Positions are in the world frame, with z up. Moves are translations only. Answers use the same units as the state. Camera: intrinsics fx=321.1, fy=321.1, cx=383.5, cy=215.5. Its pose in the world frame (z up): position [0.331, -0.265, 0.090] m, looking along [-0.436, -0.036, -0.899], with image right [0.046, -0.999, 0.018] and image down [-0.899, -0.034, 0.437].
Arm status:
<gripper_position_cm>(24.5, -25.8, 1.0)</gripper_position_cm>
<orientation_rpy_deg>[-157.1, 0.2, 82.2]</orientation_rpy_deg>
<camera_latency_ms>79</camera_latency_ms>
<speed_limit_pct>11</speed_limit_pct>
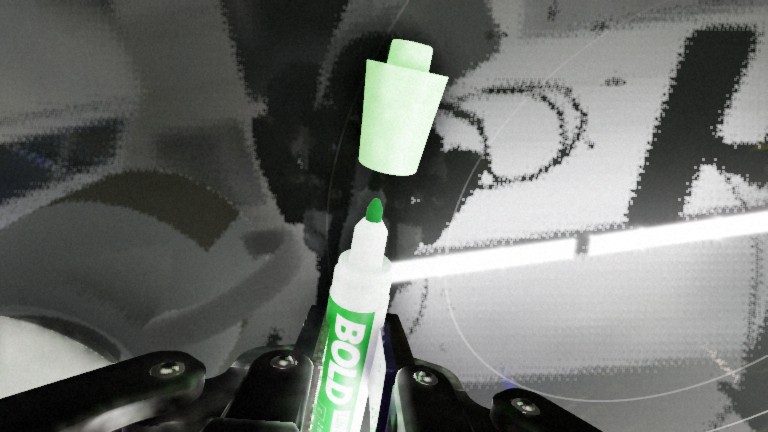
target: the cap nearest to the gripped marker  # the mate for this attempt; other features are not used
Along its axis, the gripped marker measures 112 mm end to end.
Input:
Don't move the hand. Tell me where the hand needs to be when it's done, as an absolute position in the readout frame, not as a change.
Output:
(24.5, -25.8, 1.0)
